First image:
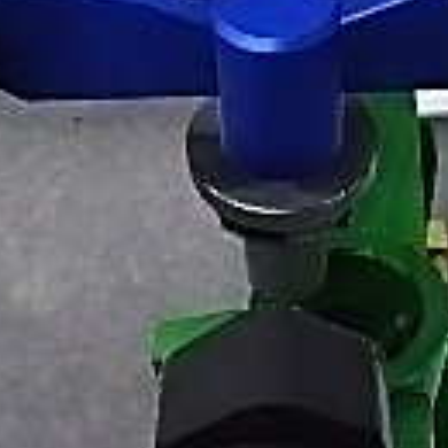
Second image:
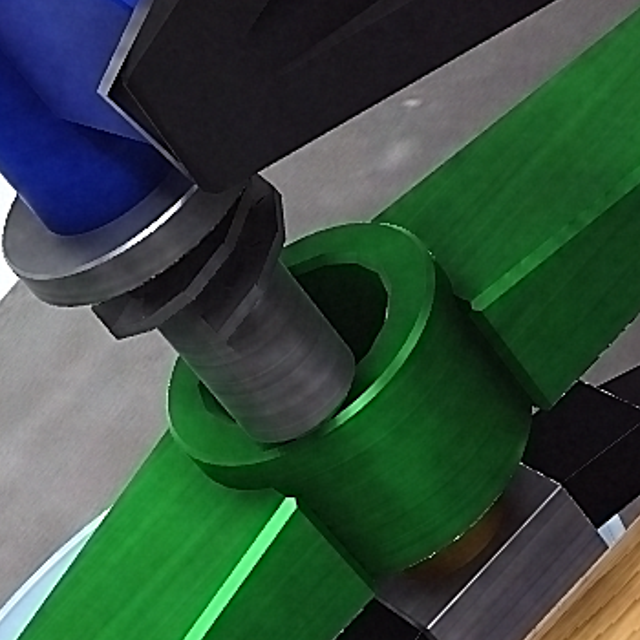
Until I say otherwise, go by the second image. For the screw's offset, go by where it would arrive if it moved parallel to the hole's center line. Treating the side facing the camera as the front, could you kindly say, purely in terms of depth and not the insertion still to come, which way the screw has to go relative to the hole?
Toward the back
